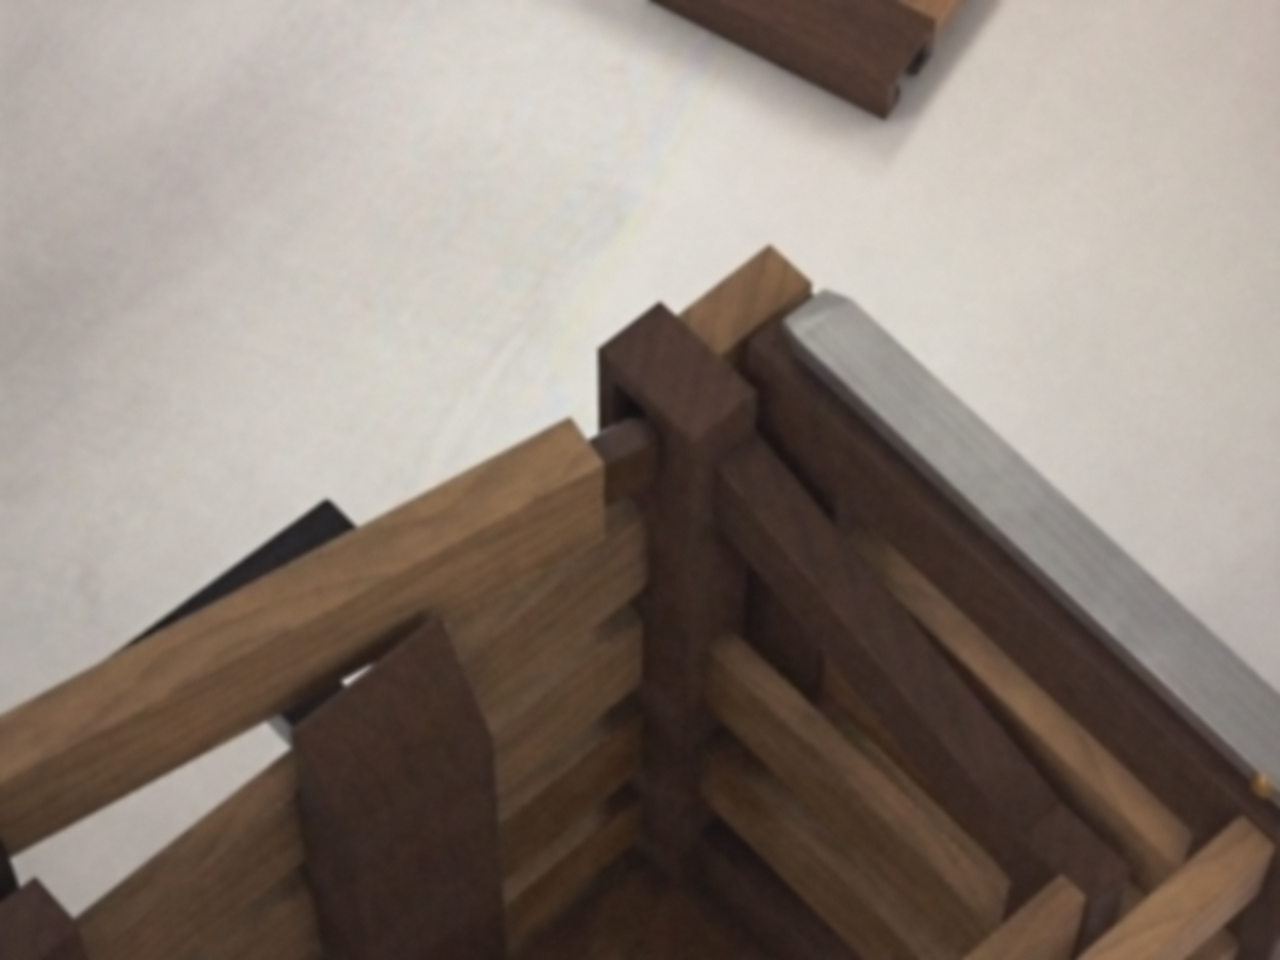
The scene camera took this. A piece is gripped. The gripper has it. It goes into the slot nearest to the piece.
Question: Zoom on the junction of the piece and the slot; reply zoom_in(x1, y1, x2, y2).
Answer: zoom_in(370, 360, 740, 730)
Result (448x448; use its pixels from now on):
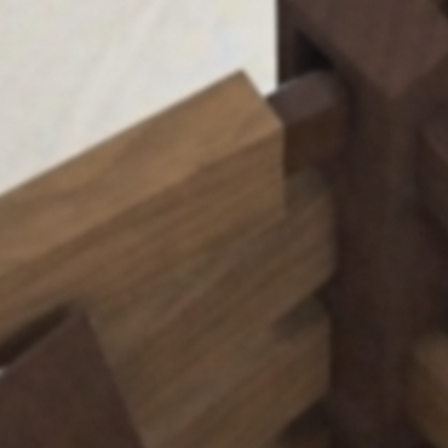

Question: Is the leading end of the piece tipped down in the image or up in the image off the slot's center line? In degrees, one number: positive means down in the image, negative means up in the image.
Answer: +9.8

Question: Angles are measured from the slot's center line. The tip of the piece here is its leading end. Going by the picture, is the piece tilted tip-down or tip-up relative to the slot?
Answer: tip-down

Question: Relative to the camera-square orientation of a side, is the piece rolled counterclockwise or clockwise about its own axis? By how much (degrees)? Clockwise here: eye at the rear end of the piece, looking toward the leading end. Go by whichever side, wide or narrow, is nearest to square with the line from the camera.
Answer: counterclockwise, 25.7°
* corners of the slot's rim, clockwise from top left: [297, 29], [331, 62], [330, 125], [297, 93]
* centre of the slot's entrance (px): [314, 77]
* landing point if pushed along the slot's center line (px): [345, 99]
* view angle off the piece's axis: 74.7°

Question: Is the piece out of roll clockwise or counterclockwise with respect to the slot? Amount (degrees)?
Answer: counterclockwise, 0.1°
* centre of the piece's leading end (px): [340, 102]

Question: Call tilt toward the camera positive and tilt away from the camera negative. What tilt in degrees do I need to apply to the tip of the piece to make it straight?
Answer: -4.3°

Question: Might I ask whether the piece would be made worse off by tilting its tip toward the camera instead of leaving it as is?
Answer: Yes
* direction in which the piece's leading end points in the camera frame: [0.85, -0.45, 0.26]
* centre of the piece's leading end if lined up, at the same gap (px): [309, 81]

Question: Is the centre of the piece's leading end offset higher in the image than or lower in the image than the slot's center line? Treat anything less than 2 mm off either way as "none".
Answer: lower

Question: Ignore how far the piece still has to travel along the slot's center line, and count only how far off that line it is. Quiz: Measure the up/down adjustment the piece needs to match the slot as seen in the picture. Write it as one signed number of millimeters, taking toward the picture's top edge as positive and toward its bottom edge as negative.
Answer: +4.1 mm
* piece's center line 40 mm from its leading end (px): [35, 264]

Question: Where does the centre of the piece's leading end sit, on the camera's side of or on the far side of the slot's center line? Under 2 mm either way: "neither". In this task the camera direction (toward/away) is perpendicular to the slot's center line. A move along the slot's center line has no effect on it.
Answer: camera's side

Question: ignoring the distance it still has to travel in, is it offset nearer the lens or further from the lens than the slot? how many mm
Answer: nearer the lens, 4.0 mm
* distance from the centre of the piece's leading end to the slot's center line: 5.7 mm
